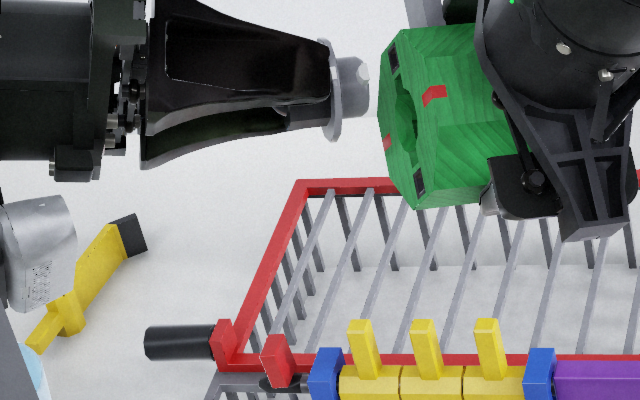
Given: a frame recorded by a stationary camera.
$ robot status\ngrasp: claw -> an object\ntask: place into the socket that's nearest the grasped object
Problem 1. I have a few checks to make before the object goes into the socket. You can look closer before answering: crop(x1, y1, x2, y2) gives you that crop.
crop(300, 0, 550, 250)
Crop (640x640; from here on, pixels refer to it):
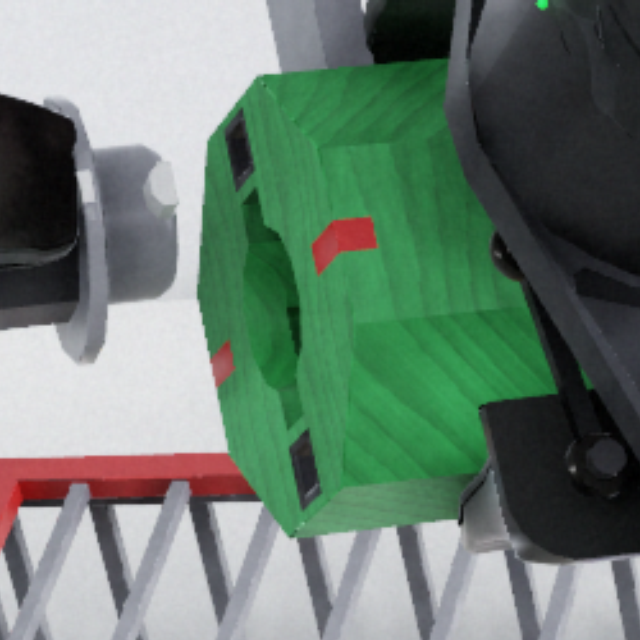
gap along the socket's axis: 14.7 mm
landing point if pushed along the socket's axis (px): (252, 210)
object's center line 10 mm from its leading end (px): (98, 226)
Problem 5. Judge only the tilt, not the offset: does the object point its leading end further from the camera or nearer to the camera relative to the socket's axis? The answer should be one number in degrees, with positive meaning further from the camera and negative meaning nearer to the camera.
-6
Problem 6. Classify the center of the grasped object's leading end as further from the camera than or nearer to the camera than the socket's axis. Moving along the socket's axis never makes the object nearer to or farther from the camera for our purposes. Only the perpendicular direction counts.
further
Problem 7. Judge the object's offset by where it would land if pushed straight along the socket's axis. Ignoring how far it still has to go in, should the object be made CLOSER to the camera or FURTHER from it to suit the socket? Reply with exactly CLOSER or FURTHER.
CLOSER
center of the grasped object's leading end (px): (162, 219)
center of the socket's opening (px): (272, 307)
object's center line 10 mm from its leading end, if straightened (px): (100, 226)
